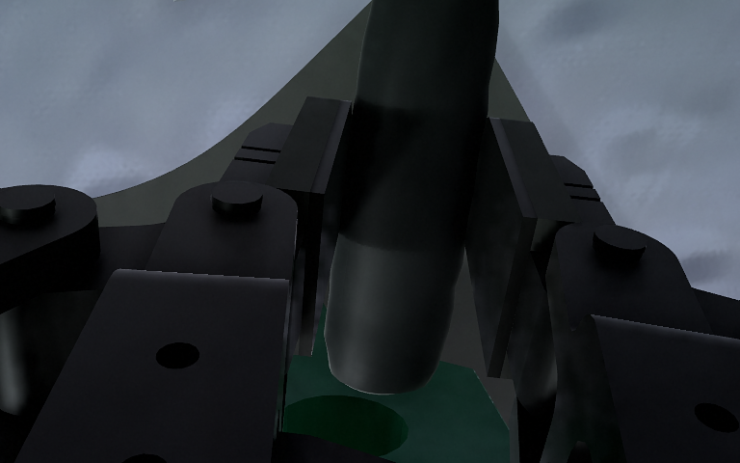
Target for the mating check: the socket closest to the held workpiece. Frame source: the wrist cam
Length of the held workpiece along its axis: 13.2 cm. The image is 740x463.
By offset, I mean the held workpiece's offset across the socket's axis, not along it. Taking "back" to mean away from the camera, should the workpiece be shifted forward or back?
back

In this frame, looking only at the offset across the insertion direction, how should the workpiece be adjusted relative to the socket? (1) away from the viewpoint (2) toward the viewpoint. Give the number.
1

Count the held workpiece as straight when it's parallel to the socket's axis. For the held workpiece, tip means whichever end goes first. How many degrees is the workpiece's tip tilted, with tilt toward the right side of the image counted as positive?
-3°

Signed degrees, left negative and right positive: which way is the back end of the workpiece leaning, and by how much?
+3°

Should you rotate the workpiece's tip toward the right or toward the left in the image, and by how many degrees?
Toward the right, 3°

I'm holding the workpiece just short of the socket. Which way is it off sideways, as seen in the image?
Right.

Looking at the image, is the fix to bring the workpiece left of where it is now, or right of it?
The fix is to bring it left.

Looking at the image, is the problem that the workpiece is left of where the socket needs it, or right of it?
It's right of it.

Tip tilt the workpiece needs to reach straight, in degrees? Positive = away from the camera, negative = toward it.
-5°

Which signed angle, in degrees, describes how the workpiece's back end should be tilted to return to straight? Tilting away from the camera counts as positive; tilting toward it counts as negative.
+5°

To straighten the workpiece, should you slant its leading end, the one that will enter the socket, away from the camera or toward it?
toward
